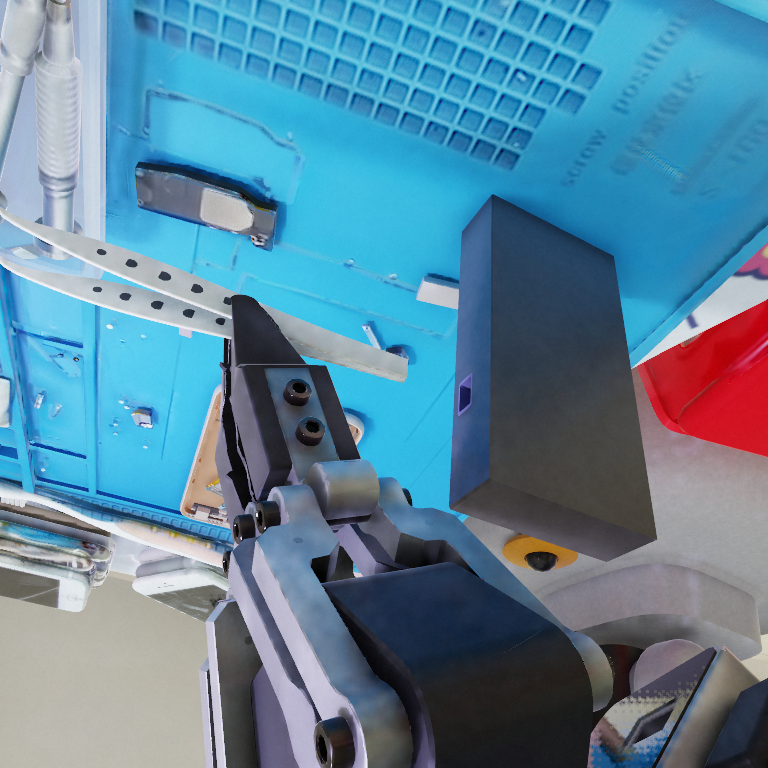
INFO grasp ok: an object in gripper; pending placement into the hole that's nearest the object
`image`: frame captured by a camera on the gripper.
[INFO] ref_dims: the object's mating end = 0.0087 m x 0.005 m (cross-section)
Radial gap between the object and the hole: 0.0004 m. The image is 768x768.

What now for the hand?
Swing the object's tail end 4° toward the top of the picture and 7° nearer to the camera, pivoting on its leading end. Roll it 10° clockwise, as seen from its tail end. Then guide it straight in.
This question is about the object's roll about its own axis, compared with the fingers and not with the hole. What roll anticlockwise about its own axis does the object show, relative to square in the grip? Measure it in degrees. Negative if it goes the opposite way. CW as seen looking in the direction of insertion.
1
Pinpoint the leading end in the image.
[405, 371]
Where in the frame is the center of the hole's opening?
[465, 394]
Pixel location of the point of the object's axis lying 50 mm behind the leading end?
[223, 312]
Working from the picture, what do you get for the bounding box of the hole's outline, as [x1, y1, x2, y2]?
[459, 375, 471, 412]
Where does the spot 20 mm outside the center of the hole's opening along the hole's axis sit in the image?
[401, 368]
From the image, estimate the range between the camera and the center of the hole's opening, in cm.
18.9 cm
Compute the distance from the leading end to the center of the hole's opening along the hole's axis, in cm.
1.9 cm
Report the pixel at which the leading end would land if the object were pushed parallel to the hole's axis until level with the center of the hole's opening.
[465, 394]
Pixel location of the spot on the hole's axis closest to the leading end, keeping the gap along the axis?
[405, 370]
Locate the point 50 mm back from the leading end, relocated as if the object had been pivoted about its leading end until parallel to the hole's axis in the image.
[227, 299]
